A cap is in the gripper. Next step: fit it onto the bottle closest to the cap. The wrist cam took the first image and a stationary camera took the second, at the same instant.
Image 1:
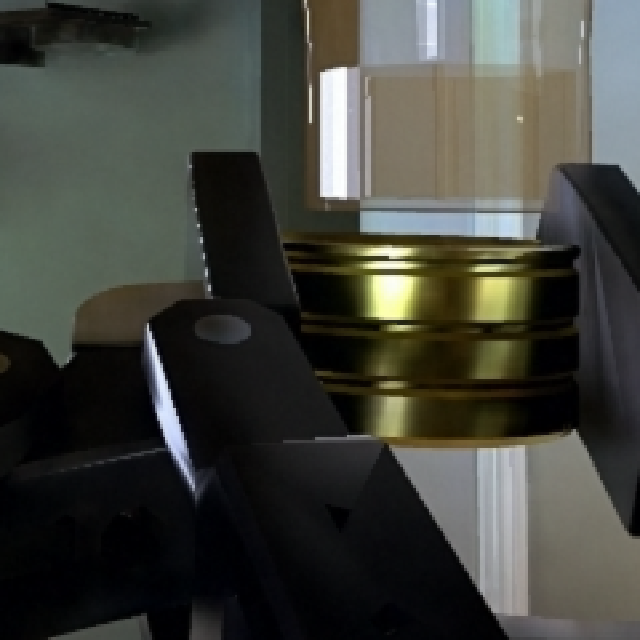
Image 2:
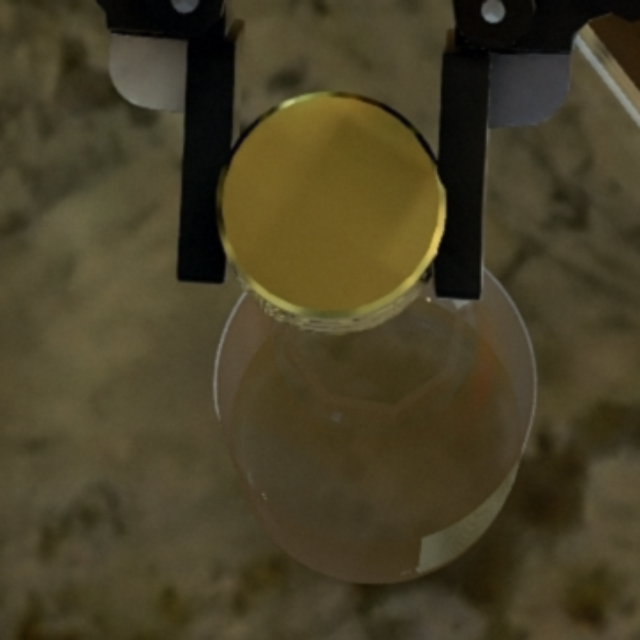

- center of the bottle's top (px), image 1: (447, 209)
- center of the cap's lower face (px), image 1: (410, 239)
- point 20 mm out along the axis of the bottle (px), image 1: (448, 388)
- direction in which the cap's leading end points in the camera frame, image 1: [0.02, -1.00, 0.10]
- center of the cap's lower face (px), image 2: (333, 223)
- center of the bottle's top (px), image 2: (375, 322)
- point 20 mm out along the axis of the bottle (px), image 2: (375, 304)
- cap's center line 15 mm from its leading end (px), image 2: (331, 207)
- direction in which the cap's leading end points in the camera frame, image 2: [0.06, 0.11, 0.99]
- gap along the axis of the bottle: 3 mm
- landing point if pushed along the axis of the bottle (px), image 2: (334, 226)
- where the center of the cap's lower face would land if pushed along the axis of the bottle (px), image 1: (410, 212)

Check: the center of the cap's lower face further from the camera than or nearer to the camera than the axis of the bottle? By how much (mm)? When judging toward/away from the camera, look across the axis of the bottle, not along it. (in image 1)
nearer, 16 mm

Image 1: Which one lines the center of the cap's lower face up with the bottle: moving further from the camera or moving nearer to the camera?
further
